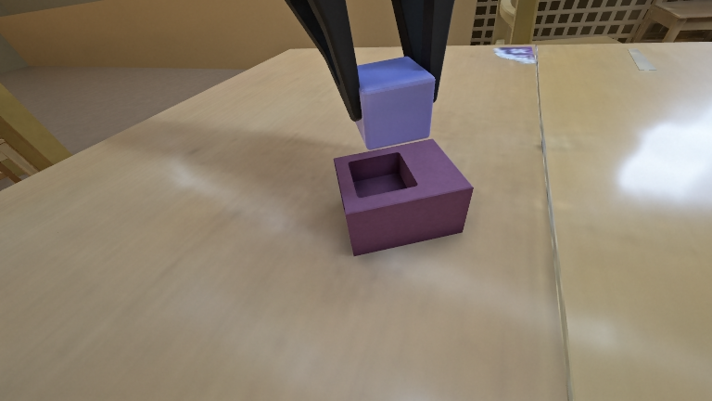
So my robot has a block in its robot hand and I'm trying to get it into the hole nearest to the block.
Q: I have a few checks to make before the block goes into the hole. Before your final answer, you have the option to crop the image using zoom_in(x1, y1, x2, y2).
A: zoom_in(280, 60, 510, 290)
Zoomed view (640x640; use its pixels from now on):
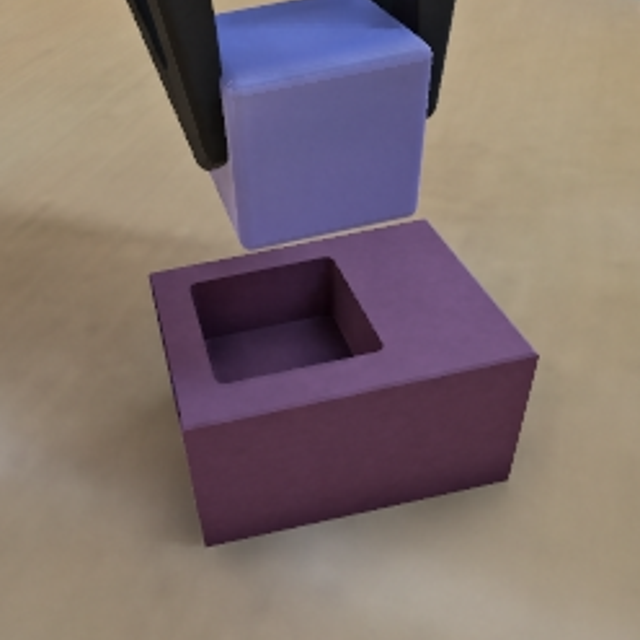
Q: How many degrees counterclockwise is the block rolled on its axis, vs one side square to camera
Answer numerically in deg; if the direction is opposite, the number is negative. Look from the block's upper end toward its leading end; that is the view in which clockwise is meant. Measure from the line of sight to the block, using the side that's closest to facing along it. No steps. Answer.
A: +16
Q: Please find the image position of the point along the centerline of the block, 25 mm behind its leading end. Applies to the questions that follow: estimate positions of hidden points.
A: (300, 37)
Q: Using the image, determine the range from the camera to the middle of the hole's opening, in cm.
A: 14.5 cm
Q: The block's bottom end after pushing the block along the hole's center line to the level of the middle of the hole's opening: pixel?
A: (308, 320)
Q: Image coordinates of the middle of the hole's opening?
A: (279, 314)
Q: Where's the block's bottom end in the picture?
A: (304, 192)
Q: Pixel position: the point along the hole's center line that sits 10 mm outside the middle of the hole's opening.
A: (276, 272)
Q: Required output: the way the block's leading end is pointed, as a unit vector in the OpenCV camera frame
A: [0.11, 0.71, 0.69]
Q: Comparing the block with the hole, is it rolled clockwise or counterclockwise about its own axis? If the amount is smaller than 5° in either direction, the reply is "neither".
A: neither
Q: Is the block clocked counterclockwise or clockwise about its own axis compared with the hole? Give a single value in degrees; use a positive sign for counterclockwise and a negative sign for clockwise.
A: +1
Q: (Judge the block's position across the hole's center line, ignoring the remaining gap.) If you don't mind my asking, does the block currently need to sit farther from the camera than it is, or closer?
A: farther
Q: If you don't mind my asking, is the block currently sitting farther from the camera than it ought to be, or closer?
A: closer
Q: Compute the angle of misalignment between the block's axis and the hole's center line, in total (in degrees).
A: 1°
